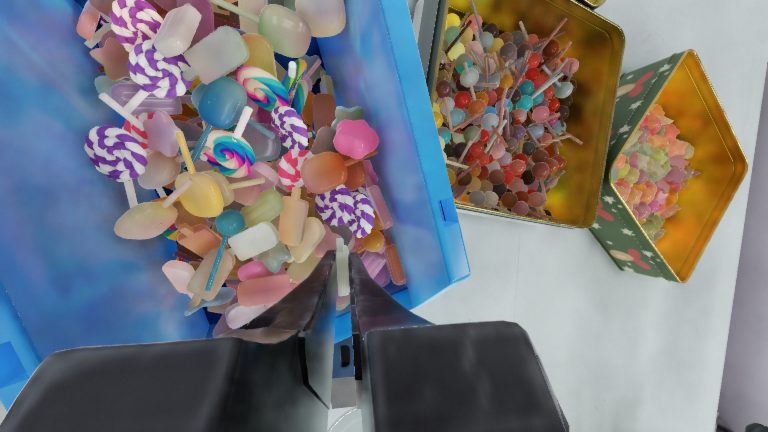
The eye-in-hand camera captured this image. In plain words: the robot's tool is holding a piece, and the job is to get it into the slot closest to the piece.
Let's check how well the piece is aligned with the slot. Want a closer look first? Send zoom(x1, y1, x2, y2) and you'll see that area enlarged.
zoom(210, 210, 430, 430)
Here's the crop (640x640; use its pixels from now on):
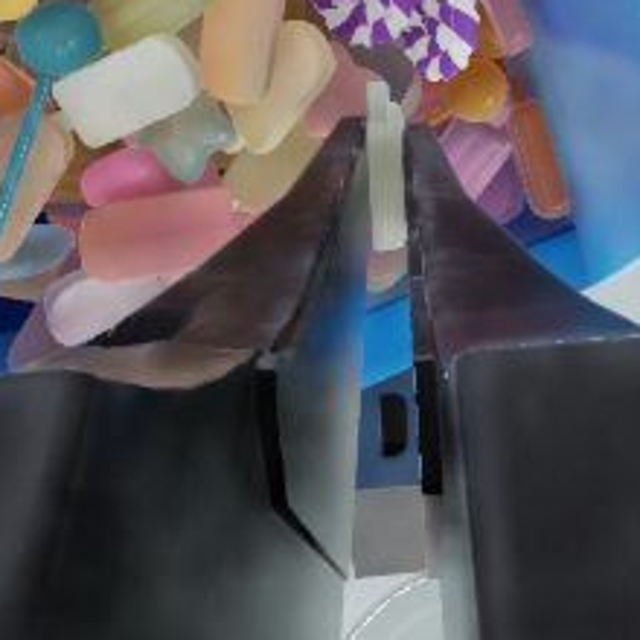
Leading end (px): [390, 237]
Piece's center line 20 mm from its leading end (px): [386, 146]
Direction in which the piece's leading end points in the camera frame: [-0.02, 0.92, 0.39]
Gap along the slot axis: 58.0 mm
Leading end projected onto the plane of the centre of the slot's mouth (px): [400, 418]
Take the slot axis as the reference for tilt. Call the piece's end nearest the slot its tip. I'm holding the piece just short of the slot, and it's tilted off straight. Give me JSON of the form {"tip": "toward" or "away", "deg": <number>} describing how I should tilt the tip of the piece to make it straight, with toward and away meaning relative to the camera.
{"tip": "away", "deg": 8.5}
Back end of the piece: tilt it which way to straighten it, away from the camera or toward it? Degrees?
Toward the camera, 8.5°
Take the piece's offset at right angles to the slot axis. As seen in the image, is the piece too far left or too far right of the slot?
Too far right
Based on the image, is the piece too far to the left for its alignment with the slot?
No
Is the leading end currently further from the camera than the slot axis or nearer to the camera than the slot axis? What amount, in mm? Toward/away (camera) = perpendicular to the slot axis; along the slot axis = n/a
Further, 1.0 mm
